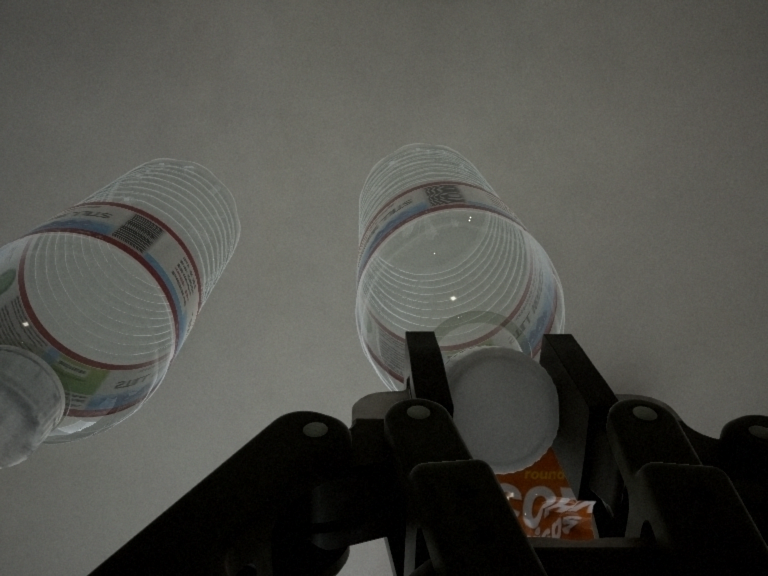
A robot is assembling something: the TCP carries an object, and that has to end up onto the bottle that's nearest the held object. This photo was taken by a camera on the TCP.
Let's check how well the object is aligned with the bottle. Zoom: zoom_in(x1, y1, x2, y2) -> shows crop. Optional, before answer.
zoom_in(360, 280, 630, 550)
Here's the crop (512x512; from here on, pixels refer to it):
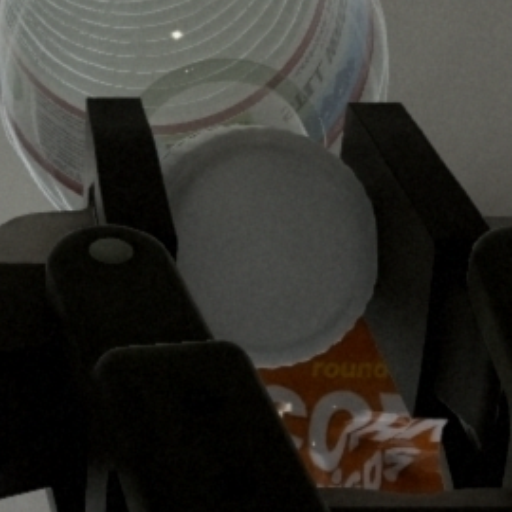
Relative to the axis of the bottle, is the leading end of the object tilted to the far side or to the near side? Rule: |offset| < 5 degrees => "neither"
far side
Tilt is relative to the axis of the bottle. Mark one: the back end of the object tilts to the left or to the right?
right
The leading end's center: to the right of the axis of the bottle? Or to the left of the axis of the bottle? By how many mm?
0.6 mm left
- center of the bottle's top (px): [221, 160]
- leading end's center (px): [241, 236]
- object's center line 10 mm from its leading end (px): [256, 244]
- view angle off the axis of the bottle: 28 degrees
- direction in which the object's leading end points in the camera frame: [-0.03, 0.08, 1.00]
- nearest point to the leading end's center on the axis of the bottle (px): [245, 234]
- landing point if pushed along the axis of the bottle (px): [217, 162]
